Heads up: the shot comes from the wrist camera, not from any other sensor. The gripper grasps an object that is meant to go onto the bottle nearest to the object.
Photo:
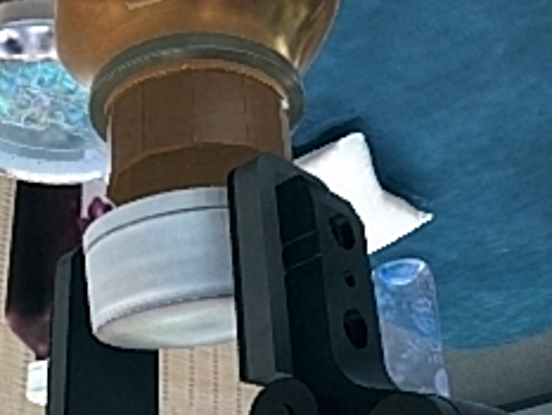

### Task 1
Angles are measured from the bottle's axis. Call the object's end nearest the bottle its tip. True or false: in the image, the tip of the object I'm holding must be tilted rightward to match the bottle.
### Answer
True
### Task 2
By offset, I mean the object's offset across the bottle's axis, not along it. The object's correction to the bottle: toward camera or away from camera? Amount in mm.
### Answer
Toward camera, 7.3 mm.
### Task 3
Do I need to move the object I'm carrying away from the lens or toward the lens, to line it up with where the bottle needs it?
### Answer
I need to move it toward the lens.
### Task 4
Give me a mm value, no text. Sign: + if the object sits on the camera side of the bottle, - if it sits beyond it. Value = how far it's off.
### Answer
-7.3
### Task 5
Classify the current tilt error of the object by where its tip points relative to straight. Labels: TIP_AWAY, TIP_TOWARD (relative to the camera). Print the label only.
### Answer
TIP_TOWARD
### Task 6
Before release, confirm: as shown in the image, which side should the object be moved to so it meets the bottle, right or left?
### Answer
Right
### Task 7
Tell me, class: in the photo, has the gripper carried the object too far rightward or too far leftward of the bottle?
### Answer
It has carried it too far leftward.
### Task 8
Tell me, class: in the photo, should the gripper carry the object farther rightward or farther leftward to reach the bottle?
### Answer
It should carry it farther rightward.
